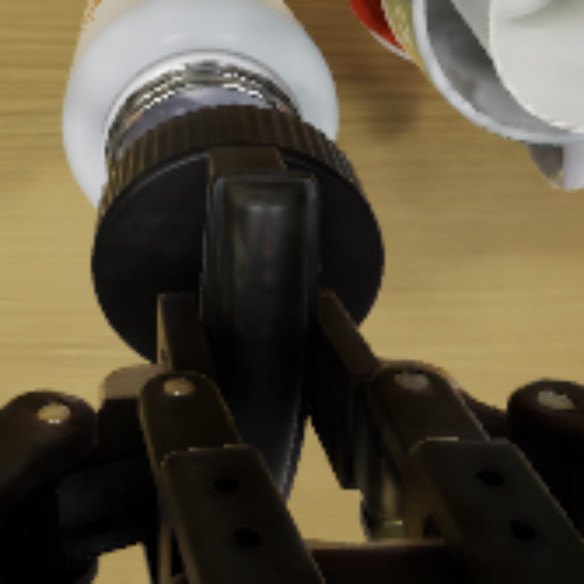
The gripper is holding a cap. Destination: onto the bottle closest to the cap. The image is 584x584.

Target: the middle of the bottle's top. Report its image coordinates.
(208, 177)
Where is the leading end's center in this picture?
(229, 223)
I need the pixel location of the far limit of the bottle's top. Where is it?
(225, 264)
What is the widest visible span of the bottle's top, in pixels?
204
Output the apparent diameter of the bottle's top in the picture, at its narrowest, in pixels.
182
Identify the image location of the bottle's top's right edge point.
(311, 159)
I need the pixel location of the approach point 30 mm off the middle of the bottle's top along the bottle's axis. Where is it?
(217, 227)
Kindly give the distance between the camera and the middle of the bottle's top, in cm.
23.9 cm
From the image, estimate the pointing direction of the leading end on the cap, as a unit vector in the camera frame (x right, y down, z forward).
[0.05, -0.47, 0.88]
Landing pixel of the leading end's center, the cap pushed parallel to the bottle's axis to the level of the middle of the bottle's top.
(219, 177)
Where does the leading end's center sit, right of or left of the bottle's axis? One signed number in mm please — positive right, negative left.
3.1
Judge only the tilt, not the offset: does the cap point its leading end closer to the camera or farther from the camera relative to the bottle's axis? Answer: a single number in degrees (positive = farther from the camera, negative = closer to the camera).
-4
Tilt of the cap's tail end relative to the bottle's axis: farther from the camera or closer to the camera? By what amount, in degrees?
4° farther
